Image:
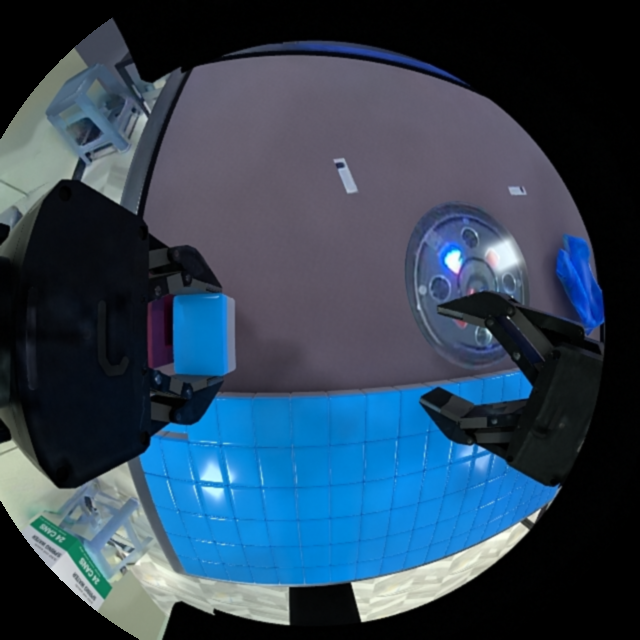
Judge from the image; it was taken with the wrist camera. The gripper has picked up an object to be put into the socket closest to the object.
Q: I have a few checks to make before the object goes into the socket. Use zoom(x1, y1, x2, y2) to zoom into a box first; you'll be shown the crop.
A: zoom(80, 250, 330, 500)
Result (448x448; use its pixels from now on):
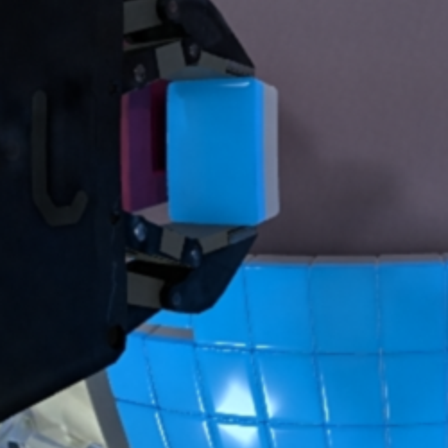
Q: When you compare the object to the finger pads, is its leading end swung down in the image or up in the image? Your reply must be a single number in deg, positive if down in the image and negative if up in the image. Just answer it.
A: 0
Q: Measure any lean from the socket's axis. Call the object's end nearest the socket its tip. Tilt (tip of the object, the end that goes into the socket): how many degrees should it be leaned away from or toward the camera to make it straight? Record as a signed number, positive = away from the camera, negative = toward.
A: -3°
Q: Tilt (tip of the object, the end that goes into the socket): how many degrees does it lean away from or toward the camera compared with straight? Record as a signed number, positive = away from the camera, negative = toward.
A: 3°
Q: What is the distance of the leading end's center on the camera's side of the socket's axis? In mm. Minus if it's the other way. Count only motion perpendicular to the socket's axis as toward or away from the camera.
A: 5.2
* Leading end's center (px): [182, 151]
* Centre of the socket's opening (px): [167, 107]
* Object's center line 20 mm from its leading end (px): [227, 151]
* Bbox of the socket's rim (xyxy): [152, 36, 183, 176]
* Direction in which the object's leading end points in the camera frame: [-1.00, 0.02, -0.03]
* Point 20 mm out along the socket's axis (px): [210, 106]
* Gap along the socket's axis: 9.3 mm
